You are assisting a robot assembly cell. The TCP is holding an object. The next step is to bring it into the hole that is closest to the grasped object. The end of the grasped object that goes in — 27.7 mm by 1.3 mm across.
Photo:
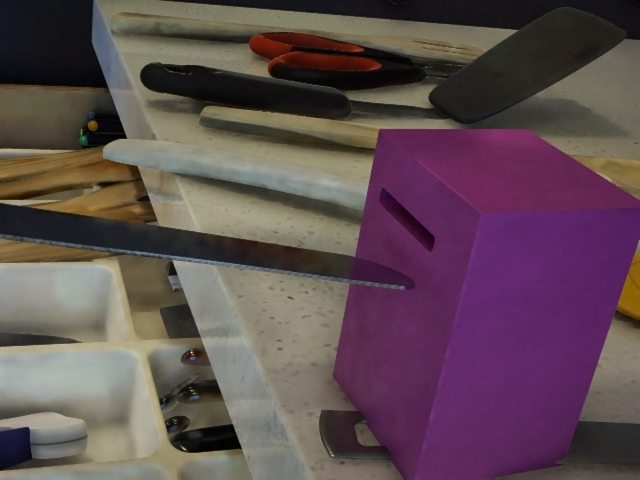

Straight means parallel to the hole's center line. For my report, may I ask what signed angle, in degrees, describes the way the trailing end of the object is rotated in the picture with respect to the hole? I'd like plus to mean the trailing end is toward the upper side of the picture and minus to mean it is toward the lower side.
+9°
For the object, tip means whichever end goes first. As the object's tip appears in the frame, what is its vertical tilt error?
Tip tilted down
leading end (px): [401, 275]
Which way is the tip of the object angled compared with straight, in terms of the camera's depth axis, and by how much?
Away from the camera, 11°
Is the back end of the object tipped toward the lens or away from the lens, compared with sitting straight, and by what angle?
Toward the lens, 11°
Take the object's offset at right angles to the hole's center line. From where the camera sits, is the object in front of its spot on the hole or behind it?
in front
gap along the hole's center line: 6 mm
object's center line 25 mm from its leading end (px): [324, 264]
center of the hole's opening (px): [405, 218]
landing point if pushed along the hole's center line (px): [423, 273]
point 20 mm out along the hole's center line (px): [338, 221]
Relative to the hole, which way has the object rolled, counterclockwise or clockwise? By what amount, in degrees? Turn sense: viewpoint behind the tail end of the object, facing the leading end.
11° counterclockwise
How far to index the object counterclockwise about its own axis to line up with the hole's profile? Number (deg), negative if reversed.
-11
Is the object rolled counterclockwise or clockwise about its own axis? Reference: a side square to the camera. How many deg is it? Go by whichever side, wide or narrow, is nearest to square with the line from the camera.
13° clockwise
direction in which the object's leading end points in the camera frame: [0.81, 0.13, 0.57]
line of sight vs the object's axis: 50°
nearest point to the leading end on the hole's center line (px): [384, 219]
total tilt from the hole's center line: 15°
